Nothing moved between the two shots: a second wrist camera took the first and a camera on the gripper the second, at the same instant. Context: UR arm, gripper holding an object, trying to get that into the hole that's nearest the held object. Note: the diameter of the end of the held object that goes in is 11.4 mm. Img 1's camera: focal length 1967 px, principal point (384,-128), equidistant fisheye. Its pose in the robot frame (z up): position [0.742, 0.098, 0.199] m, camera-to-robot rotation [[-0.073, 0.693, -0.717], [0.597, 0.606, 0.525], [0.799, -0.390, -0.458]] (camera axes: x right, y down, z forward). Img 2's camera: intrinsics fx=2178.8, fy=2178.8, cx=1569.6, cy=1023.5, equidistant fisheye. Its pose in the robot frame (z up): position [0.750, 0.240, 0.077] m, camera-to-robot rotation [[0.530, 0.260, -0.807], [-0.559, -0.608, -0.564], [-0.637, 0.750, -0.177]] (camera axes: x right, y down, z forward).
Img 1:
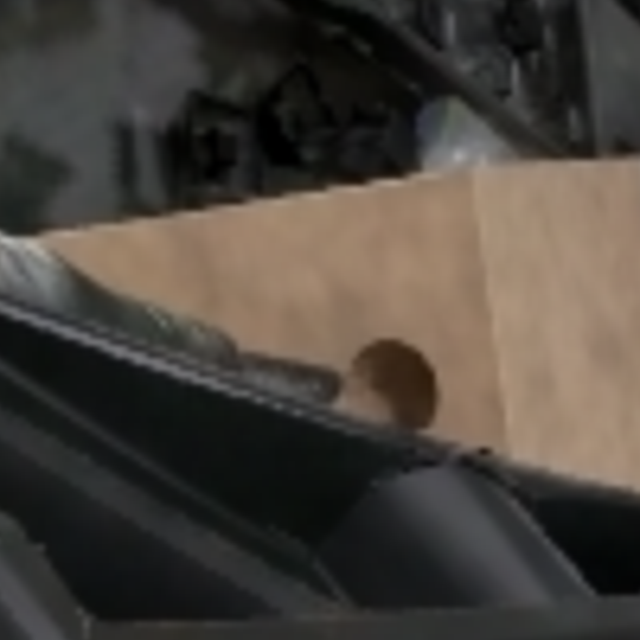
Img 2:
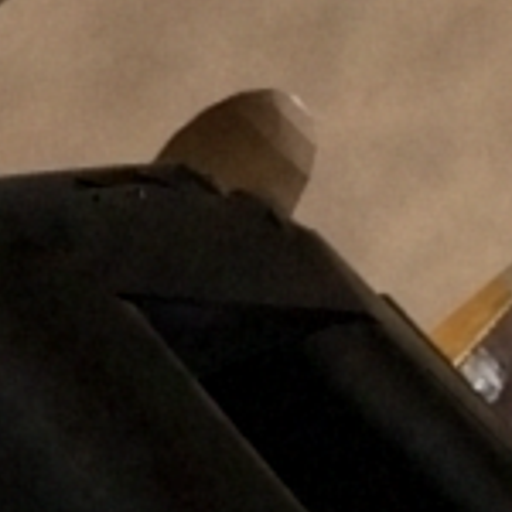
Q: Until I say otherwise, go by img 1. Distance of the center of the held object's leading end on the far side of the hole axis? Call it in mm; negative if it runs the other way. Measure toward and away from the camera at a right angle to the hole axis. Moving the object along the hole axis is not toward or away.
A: 0

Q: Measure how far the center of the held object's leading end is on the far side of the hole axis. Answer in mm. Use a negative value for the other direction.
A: 0

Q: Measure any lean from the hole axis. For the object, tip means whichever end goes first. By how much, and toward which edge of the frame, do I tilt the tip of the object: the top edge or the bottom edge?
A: 10° toward the top edge

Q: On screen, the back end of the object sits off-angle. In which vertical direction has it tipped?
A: Up

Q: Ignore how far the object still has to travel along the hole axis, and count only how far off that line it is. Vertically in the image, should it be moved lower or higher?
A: Lower

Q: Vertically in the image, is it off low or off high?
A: High
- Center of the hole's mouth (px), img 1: (391,392)
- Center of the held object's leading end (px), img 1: (327,385)
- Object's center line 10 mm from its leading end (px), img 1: (277,378)
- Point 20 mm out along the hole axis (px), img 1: (293,414)
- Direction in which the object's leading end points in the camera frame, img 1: [0.52, 0.29, 0.80]
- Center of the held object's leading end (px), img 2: (360,324)
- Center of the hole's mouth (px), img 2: (222,191)
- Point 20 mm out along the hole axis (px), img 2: (429,391)
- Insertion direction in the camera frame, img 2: [-0.76, -0.65, -0.01]
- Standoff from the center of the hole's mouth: 12 mm
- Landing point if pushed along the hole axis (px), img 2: (241,209)
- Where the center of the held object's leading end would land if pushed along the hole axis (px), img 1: (384,374)
